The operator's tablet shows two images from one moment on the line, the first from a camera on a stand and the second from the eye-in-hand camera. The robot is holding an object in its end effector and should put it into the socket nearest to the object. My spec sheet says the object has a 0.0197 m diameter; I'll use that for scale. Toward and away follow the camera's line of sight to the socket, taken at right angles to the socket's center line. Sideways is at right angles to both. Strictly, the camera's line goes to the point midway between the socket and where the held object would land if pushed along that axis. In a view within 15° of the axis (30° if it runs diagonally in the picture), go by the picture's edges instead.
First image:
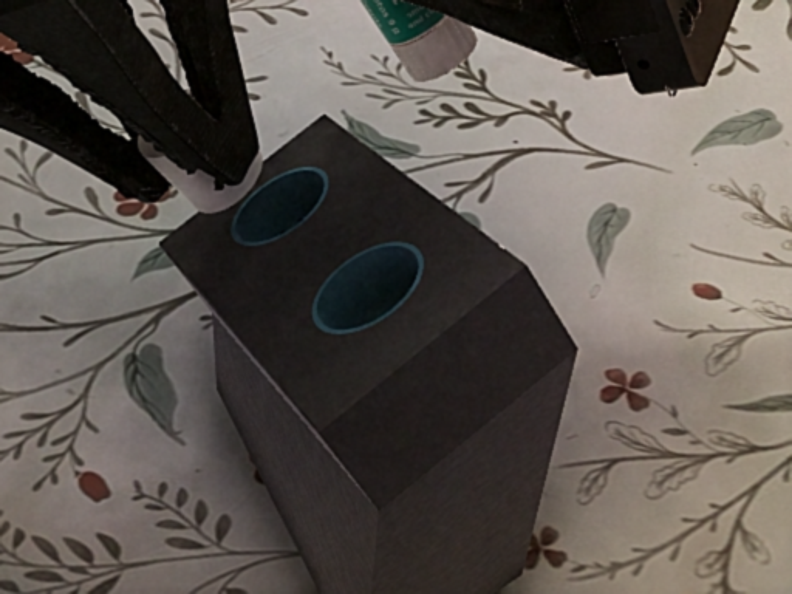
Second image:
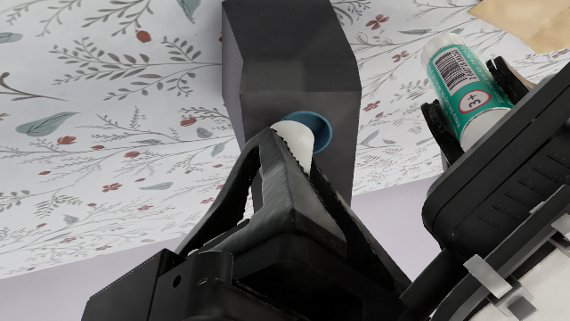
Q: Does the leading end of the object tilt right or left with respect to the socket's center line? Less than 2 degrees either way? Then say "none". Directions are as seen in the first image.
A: right
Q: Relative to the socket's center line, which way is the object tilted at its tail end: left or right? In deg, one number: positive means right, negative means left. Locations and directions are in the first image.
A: -6
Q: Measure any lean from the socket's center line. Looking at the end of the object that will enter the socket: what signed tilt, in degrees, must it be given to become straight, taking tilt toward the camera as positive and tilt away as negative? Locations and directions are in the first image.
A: 8°
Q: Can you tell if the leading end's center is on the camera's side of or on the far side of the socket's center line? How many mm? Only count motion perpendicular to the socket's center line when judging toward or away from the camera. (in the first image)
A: far side, 6 mm
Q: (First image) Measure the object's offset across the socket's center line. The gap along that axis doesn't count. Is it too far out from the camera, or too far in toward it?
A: Too far out from the camera, 6 mm.
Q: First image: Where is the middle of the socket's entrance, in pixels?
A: (279, 205)
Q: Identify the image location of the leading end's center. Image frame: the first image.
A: (226, 178)
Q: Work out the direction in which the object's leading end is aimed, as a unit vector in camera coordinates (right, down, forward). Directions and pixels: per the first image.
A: [0.51, 0.55, 0.66]
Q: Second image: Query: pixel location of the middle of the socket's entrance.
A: (303, 134)
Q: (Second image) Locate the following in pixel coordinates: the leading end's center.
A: (290, 137)
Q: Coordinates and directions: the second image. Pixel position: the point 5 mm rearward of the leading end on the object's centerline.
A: (289, 145)
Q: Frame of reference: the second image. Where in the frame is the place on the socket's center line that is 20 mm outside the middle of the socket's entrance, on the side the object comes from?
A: (304, 165)
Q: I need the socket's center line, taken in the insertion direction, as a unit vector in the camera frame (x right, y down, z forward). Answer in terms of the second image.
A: [0.02, -0.68, 0.73]
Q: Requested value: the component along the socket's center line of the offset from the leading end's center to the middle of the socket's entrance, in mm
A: 10 mm
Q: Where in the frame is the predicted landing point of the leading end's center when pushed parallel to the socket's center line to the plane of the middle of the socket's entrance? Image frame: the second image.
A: (290, 122)
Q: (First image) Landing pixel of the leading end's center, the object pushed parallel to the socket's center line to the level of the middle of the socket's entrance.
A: (250, 210)
